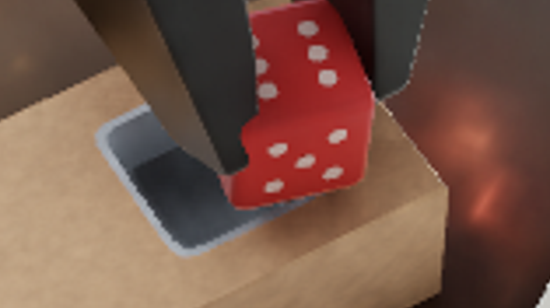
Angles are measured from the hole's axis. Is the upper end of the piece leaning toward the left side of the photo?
No
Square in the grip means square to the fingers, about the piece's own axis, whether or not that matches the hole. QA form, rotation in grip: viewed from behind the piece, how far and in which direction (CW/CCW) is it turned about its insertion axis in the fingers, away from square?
16.7° CW
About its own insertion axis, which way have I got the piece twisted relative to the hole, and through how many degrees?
Clockwise, through 13.2 degrees.
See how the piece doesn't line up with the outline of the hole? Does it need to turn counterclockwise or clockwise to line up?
counterclockwise
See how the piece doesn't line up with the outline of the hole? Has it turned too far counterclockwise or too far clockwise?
clockwise
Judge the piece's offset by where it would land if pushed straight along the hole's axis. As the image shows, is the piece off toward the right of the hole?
Yes
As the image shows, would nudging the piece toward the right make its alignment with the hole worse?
Yes
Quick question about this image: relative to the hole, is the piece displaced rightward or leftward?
It's displaced rightward.
